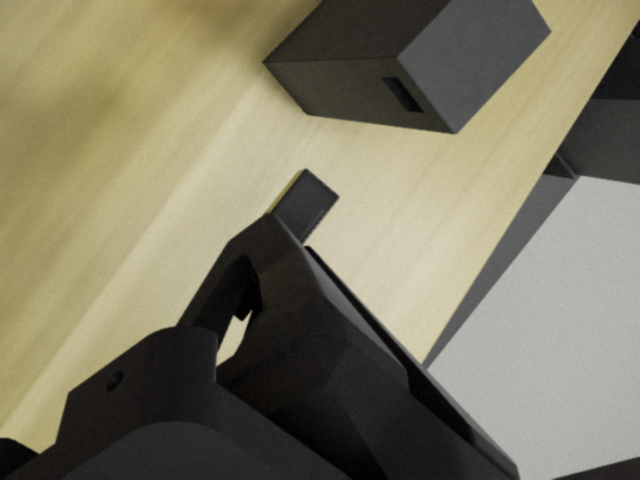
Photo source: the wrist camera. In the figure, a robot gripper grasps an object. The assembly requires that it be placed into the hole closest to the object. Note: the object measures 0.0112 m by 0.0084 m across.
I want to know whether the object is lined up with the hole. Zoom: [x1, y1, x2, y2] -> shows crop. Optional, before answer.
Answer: [220, 20, 470, 270]
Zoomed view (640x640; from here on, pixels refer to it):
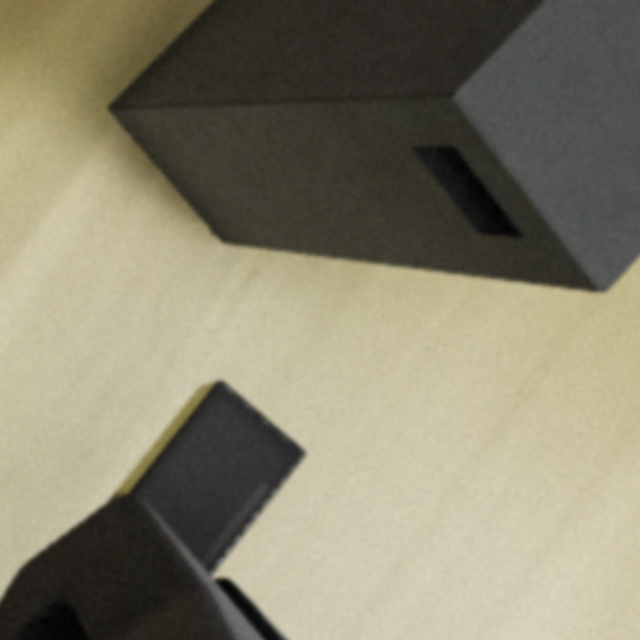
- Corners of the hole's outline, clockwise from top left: (409, 146), (454, 146), (524, 238), (478, 234)
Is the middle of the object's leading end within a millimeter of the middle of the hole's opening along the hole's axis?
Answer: No
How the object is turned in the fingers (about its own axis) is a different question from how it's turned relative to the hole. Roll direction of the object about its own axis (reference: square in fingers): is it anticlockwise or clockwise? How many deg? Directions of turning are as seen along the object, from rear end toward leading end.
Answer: Anticlockwise, 18°
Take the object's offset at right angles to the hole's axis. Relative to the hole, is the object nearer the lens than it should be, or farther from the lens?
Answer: Farther
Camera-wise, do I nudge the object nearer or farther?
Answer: nearer
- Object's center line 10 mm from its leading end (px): (191, 497)
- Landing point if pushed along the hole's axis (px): (462, 200)
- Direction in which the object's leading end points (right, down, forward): [0.61, -0.78, 0.14]
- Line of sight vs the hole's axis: 70°
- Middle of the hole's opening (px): (466, 191)
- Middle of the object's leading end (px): (254, 417)
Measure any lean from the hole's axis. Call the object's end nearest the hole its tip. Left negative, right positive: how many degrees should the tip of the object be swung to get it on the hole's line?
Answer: 5°
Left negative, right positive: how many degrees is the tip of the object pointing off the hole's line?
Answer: -5°
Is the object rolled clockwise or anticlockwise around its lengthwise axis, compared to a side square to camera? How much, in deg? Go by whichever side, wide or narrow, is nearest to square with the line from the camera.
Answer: Clockwise, 10°
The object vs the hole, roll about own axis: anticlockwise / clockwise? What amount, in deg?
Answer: Anticlockwise, 13°
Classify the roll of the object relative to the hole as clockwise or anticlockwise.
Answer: Anticlockwise
